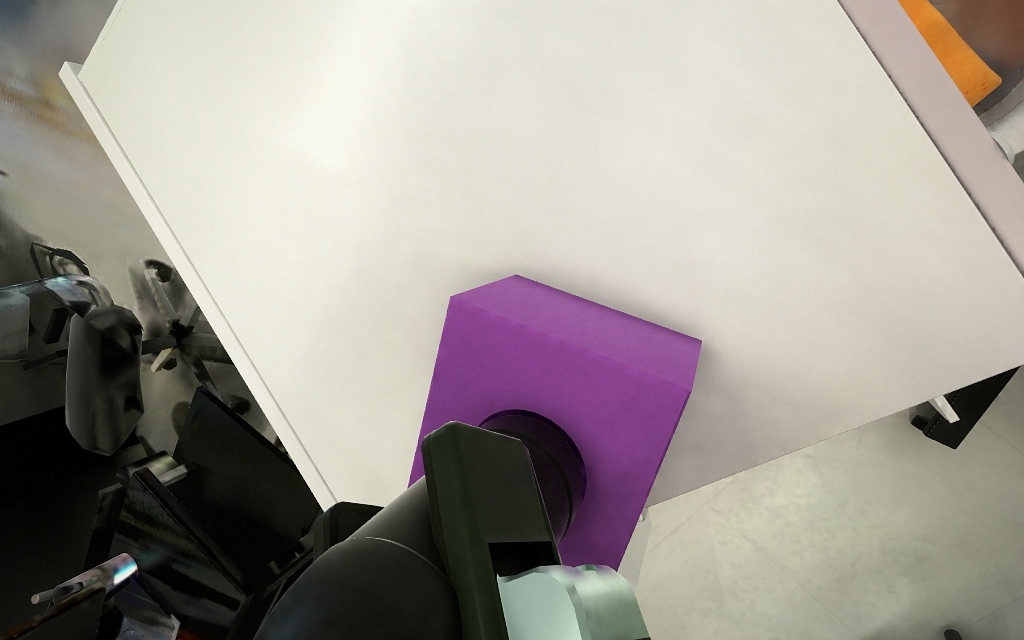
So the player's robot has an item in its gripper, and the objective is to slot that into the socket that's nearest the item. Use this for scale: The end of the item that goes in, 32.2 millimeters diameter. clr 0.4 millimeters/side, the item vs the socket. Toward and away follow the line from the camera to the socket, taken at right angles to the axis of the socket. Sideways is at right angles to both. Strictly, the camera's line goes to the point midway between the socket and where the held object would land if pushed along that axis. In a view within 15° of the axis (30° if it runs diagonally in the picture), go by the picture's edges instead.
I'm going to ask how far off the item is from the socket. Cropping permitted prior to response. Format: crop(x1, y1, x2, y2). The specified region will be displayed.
crop(330, 290, 680, 640)
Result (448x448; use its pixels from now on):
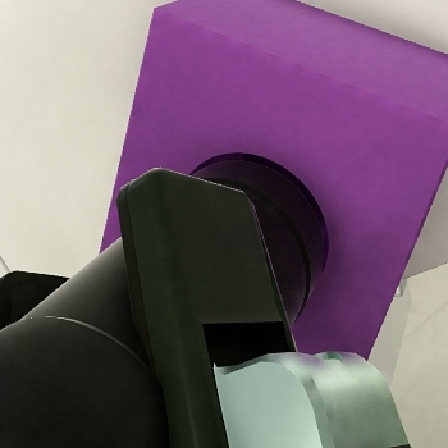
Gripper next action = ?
Tilt the item's back end 3.3° further from the camera, pivoting on its leading end. Then push it straight in.
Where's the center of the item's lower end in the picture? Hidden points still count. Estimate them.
(247, 234)
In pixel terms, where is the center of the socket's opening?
(248, 230)
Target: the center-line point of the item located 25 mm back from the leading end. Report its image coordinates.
(194, 300)
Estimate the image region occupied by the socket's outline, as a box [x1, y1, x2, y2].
[176, 152, 328, 305]
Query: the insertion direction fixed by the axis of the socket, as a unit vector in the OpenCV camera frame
[0.39, -0.21, 0.90]
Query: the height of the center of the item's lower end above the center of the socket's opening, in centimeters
0.10 cm
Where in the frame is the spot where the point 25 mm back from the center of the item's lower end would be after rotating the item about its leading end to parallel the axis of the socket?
(191, 307)
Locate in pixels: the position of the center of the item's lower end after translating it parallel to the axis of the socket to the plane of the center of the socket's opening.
(249, 231)
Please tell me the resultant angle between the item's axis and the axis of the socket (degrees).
3.4°
